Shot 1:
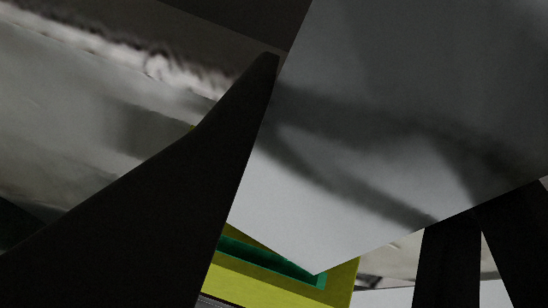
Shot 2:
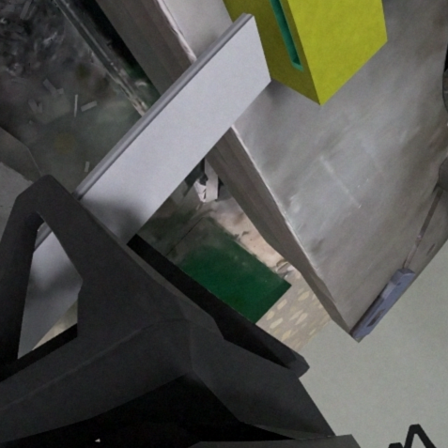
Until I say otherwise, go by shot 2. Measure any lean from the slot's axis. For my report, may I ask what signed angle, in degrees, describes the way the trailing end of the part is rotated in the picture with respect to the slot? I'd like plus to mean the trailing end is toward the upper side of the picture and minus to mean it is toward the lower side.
-6.0°

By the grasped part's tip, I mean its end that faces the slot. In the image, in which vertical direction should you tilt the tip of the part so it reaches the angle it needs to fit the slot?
Down

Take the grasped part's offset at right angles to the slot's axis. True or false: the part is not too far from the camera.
False

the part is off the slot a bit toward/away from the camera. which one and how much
away, 4.3 mm

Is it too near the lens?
No

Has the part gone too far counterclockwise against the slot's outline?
No

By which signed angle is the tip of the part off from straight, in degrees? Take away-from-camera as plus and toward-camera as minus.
+2.9°

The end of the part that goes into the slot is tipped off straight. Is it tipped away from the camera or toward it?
away

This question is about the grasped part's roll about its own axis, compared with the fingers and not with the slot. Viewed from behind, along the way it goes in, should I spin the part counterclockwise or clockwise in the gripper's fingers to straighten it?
counterclockwise

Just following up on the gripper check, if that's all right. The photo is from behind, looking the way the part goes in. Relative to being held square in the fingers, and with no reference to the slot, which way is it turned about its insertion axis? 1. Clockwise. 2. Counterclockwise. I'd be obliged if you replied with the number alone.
1
